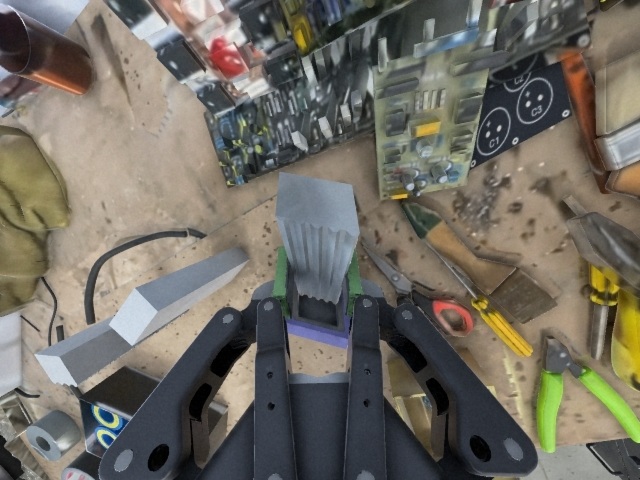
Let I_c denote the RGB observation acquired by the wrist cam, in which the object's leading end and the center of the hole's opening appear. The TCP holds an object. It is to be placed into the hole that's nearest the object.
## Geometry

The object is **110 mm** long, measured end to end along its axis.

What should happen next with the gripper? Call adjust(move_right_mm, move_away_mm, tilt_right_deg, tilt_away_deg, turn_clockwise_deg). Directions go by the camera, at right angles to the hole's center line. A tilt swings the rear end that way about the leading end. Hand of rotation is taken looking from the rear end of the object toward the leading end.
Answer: adjust(0.1, -15.9, 1, 14, 0)
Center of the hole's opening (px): [317, 304]
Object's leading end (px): [317, 283]
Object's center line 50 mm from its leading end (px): [316, 260]
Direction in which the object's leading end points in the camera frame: [0.00, 0.51, 0.86]
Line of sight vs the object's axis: 19 degrees
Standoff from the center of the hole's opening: 8.1 mm
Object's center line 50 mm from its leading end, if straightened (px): [317, 245]
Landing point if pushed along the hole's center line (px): [317, 288]
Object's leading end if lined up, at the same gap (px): [317, 300]
